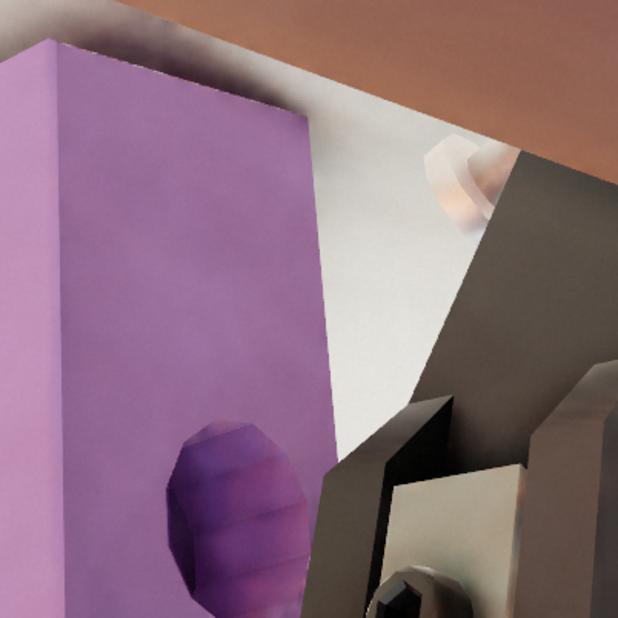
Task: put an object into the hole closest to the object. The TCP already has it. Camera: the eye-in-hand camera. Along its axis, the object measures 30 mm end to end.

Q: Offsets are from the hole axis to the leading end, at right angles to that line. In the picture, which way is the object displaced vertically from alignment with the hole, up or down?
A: Up
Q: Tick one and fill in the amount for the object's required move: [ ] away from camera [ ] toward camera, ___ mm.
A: Away from camera, 1.1 mm
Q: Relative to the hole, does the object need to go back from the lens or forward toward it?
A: Back from the lens, 1.1 mm.
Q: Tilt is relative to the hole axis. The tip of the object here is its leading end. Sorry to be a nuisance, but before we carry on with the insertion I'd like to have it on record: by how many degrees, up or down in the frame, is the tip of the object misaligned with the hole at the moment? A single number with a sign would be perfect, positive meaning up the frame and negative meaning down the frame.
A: -18°
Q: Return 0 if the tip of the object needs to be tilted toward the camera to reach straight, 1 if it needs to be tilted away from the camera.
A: 1
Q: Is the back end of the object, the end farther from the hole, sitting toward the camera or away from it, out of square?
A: Away from it
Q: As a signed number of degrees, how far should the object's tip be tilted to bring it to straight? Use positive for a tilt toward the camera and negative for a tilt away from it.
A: -13°
